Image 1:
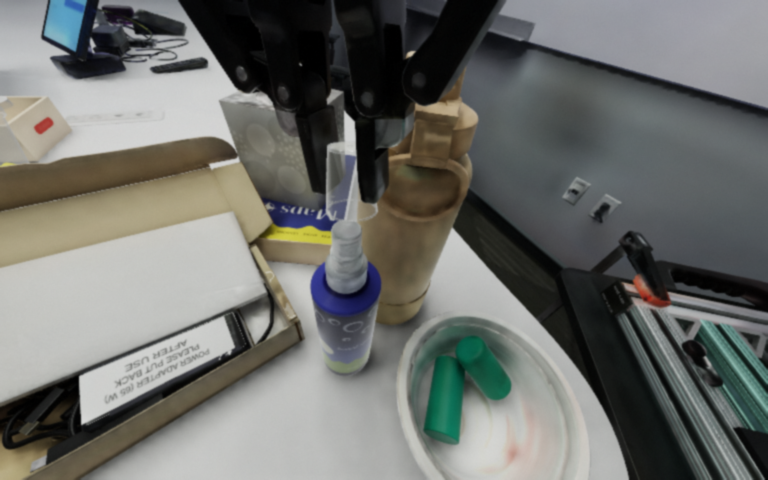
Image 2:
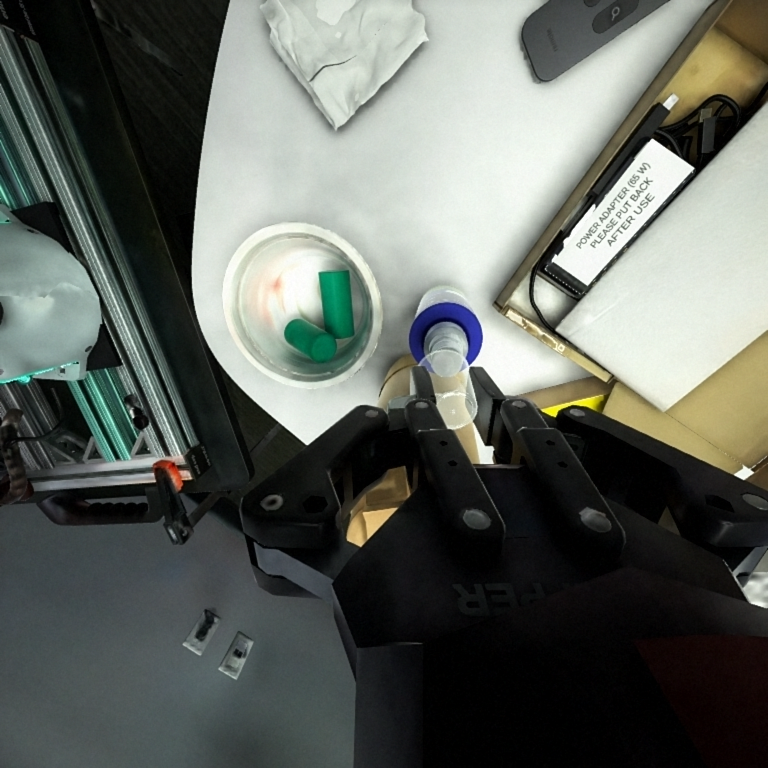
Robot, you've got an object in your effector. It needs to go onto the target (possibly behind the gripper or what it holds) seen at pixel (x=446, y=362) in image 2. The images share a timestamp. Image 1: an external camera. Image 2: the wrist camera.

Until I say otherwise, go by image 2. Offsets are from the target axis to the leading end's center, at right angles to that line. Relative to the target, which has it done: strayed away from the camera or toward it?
away

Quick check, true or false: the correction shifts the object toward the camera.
True

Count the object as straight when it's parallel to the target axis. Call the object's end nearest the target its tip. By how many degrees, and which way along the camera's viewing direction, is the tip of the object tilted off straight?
12.8° toward the camera

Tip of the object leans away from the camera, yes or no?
No

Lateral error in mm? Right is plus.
-3 mm

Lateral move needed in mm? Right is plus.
3 mm

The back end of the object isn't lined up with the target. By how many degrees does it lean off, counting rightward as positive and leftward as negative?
+7.7°
